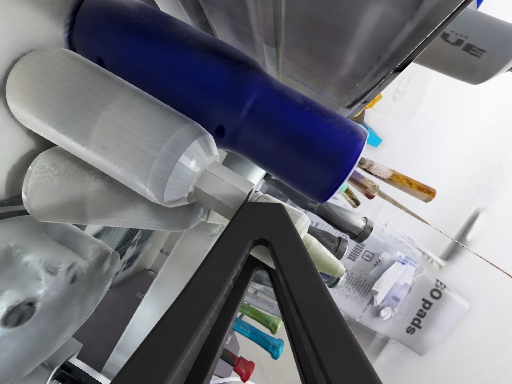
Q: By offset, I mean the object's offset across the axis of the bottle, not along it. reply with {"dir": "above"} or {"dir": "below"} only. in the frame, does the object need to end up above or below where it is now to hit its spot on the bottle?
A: {"dir": "above"}
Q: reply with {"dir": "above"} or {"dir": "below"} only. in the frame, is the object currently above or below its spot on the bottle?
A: {"dir": "below"}
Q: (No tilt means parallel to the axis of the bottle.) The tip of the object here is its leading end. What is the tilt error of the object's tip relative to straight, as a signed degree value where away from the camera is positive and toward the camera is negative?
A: +15°
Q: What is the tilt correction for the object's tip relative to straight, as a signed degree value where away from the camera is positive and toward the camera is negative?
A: -15°
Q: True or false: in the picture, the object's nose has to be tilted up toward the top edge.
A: True
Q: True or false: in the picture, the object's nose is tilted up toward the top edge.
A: False
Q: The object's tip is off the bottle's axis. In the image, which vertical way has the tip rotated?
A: Down
